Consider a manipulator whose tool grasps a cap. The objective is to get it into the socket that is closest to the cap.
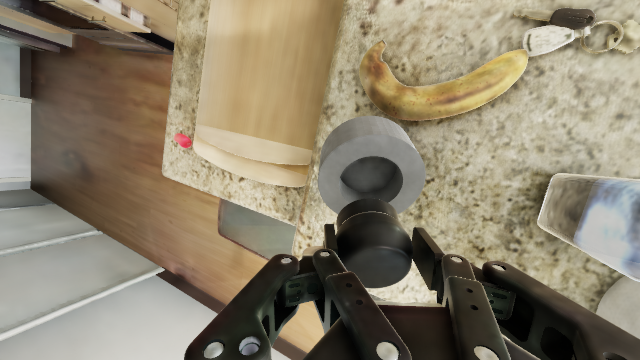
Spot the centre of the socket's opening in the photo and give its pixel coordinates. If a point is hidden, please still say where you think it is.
[370, 184]
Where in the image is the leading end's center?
[366, 222]
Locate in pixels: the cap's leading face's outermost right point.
[398, 217]
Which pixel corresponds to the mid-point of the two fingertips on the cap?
[371, 236]
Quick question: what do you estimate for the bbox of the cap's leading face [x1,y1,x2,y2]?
[336, 198, 398, 243]
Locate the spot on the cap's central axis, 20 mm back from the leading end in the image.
[370, 242]
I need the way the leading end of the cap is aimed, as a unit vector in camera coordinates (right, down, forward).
[0.04, -0.55, 0.84]
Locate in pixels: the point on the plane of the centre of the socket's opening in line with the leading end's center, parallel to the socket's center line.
[361, 190]
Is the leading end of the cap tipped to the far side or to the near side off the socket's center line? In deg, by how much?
0.9 degrees to the far side
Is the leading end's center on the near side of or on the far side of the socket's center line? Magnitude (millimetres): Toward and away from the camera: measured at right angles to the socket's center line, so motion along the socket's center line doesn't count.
5 mm to the far side
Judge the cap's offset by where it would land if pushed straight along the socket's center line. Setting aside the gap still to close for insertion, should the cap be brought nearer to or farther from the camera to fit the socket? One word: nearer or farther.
nearer
